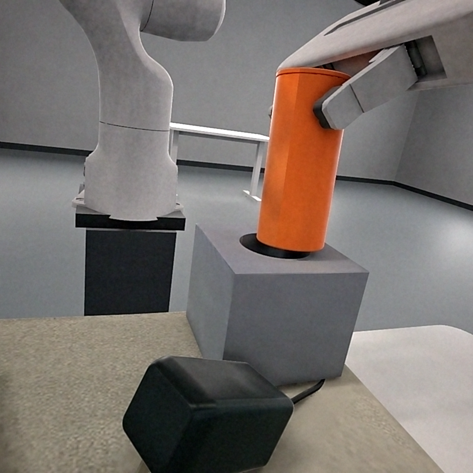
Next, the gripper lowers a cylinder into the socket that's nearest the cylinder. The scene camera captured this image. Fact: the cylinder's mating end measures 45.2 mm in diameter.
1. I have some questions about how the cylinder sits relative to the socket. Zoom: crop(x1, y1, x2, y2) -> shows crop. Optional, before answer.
crop(140, 10, 430, 300)
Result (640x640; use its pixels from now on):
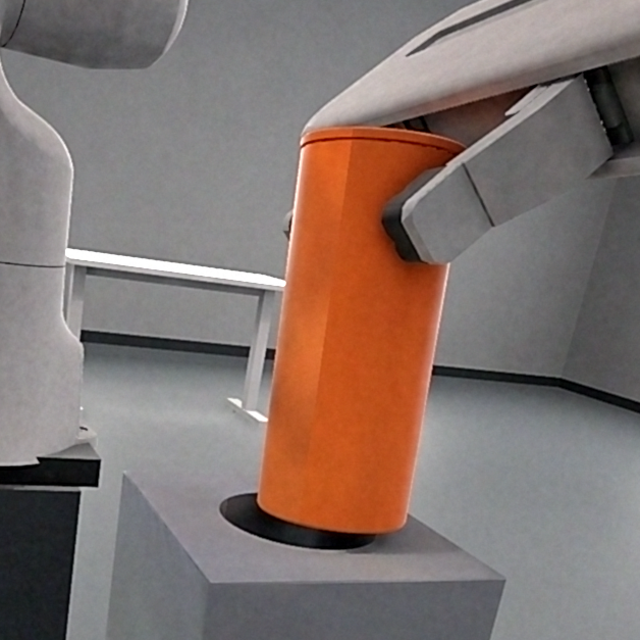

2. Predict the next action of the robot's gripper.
Tilt the cylinder's rear end 3 deg right and 4 deg towards the camera, pivoting on its lower end. Move the cylinder 9.3 mm left. Then guide it straight in.
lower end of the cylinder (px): (330, 512)
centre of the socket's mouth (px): (297, 519)
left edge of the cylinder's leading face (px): (257, 501)
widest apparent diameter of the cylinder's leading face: 150 px
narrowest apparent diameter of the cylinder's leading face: 34 px
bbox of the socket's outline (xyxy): [218, 492, 376, 551]
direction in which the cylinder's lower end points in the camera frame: [-0.11, 0.97, 0.23]
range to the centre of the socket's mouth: 25.7 cm
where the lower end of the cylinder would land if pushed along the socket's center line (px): (327, 525)
